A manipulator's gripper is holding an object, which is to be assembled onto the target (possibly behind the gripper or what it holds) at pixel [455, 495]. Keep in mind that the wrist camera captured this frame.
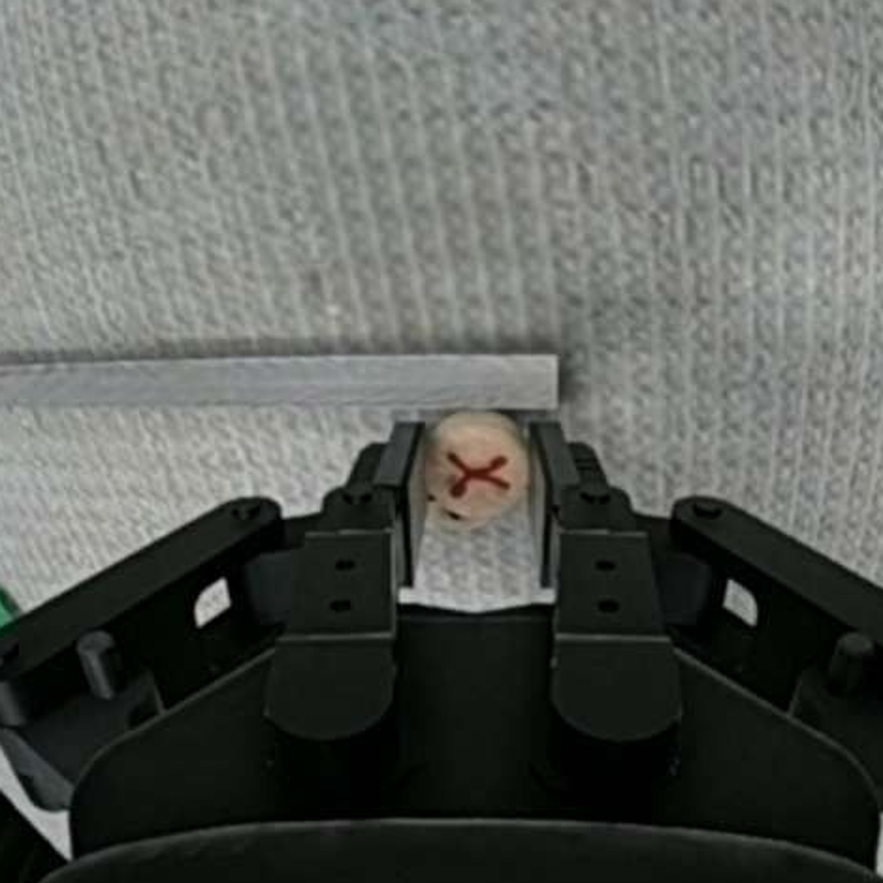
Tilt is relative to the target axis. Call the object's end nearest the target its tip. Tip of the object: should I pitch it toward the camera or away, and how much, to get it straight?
Toward, 6°
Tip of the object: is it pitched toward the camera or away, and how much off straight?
Away, 6°
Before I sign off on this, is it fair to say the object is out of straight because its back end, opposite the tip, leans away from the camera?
No
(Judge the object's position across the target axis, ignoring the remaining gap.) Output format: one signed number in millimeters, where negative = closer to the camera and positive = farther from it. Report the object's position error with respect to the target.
-16.8
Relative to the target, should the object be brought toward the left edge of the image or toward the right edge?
It should be brought toward the left edge.
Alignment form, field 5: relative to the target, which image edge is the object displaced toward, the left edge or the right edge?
Right edge
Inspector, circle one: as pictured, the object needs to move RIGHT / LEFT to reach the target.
Left
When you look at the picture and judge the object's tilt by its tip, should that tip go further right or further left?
The tip should go further right.
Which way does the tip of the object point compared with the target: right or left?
Left
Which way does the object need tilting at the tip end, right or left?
Right
